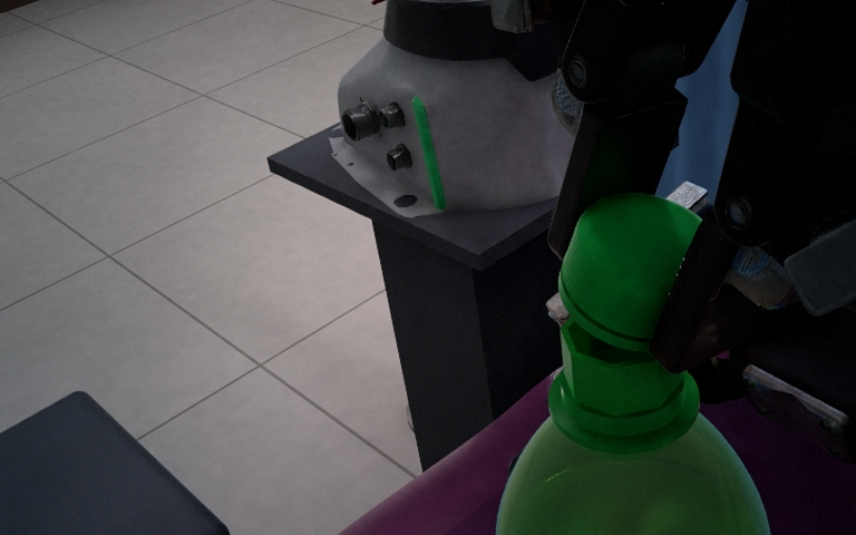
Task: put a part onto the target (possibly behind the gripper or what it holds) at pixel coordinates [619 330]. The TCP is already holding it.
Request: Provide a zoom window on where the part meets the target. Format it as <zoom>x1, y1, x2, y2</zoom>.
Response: <zoom>480, 150, 740, 410</zoom>
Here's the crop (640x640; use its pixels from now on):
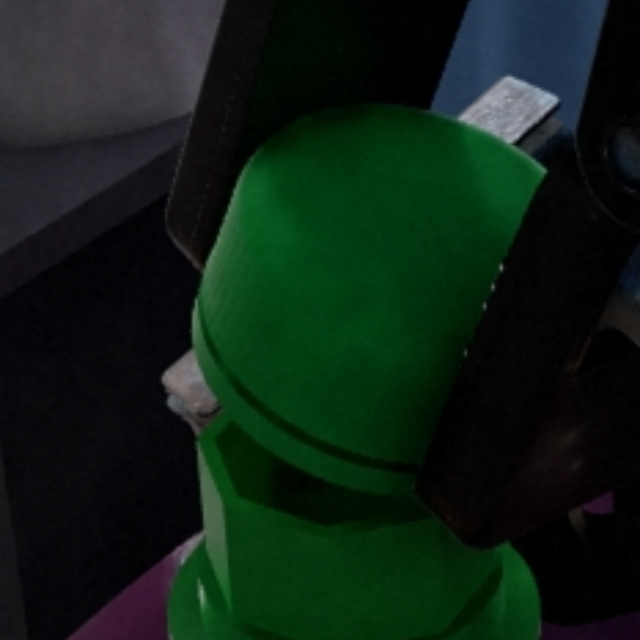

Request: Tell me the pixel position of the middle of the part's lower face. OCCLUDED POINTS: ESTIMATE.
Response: [366, 357]

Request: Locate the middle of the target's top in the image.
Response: [343, 444]

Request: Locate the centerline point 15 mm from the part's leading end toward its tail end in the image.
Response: [419, 229]

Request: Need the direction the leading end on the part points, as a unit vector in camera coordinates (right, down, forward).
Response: [-0.14, 0.69, 0.71]

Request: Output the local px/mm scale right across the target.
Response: 12.2

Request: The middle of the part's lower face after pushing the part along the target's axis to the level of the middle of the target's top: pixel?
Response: [369, 427]

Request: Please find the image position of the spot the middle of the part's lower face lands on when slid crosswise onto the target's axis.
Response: [339, 375]

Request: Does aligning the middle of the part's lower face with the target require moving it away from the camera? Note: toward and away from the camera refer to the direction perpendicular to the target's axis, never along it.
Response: No

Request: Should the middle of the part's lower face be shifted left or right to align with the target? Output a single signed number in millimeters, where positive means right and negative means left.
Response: -2

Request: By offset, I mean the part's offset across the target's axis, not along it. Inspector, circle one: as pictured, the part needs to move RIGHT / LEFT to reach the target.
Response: Left

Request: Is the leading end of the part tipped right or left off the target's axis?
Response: Left

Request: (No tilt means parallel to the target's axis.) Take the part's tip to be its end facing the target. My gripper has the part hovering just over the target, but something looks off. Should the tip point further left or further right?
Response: Further right.

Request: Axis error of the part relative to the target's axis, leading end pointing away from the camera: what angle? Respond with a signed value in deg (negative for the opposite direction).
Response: 11

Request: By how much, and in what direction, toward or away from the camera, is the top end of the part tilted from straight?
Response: 11° toward the camera
